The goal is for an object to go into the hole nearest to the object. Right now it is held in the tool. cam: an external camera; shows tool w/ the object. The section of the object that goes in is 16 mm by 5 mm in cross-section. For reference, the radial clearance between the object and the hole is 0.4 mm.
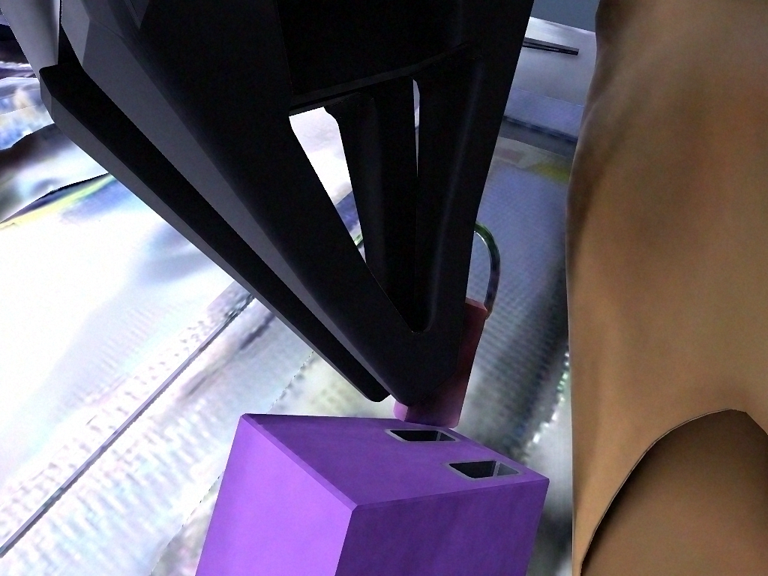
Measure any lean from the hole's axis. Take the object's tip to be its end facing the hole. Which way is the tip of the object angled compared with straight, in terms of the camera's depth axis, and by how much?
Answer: Toward the camera, 4°
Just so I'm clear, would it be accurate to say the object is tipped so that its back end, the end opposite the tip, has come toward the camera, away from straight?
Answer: No
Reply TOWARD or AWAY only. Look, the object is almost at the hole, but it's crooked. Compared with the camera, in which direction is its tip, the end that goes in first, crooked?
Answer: TOWARD
